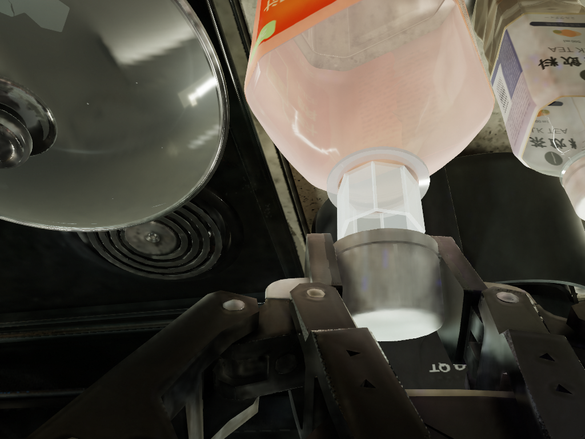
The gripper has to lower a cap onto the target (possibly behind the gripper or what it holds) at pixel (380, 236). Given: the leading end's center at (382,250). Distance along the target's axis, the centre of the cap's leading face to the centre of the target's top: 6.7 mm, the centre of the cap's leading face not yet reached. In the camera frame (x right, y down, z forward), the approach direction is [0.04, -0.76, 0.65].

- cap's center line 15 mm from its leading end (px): (386,298)
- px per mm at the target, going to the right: 3.3
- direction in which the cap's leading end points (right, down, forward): [0.00, -0.88, 0.48]
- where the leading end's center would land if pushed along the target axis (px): (380,232)
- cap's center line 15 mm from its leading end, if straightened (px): (385,293)
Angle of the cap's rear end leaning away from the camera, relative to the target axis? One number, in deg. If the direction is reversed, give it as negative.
12.6
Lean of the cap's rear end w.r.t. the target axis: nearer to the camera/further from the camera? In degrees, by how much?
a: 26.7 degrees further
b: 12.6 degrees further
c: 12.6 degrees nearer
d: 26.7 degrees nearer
b
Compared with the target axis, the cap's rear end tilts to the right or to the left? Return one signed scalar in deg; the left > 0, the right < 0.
-0.2
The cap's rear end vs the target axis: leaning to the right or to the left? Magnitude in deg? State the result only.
0.2 degrees right
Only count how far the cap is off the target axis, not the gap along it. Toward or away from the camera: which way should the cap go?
Away from the camera
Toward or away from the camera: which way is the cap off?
Toward the camera
